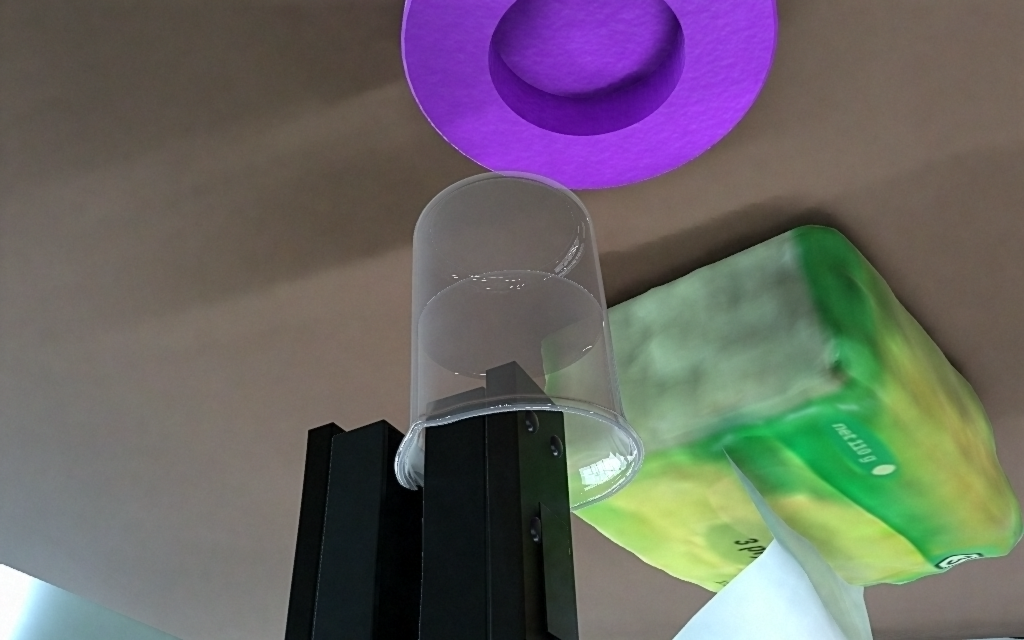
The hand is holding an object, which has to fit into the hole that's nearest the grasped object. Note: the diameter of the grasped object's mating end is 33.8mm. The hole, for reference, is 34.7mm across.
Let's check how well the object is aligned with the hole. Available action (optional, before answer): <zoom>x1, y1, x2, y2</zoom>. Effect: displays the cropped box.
<zoom>100, 0, 730, 630</zoom>
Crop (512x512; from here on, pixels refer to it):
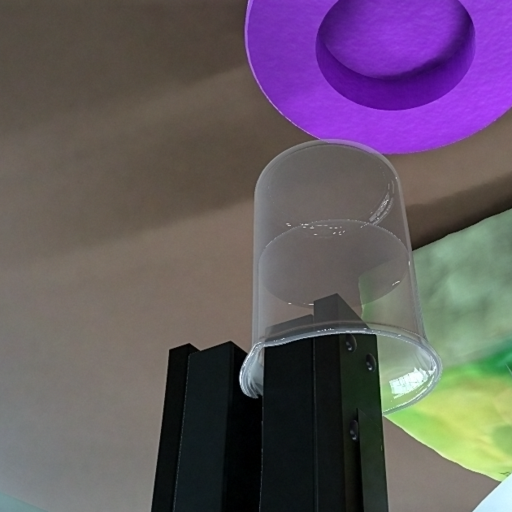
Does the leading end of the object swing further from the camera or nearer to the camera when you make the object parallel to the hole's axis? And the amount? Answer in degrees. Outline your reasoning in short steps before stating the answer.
If it were straight, the object would be seen about 49° from end-on
It's seen about 47° from end-on
Its back end leans 49 - 47 = 2° nearer to the camera, so its leading end points further from the camera
Answer: 2 deg nearer
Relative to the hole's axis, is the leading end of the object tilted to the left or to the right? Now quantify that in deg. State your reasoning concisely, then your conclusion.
Leading end at (327, 185)
30 mm back along its center line: (335, 292)
If it were straight, that would be at (322, 294)
The difference has a component of 12.9 px to the right
At about 4.82 px/mm, that's 12.9 / 4.82 = 2.7 mm
Its back end leans asin(2.7 / 30) = 5° that way, so its leading end points to the left
Answer: 5 deg left
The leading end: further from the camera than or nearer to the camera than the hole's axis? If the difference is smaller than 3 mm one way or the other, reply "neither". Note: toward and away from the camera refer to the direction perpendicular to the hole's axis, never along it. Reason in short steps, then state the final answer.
Leading end at (327, 185), hole at (395, 50)
Gap along the axis ≈ 17.5 mm
Pushed straight in, it lands at (330, 131)
Its miss has a component of 81.1 px further from the camera
Scale that way ≈ 3.32 px/mm
Offset = 81.1 / 3.32 = 24.4 mm
Answer: further
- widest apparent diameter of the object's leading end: 138 px
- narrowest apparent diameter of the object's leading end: 94 px
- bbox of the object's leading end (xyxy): [258, 134, 396, 229]
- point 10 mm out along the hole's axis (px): (396, 81)
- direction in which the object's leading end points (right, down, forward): [-0.06, -0.80, 0.60]
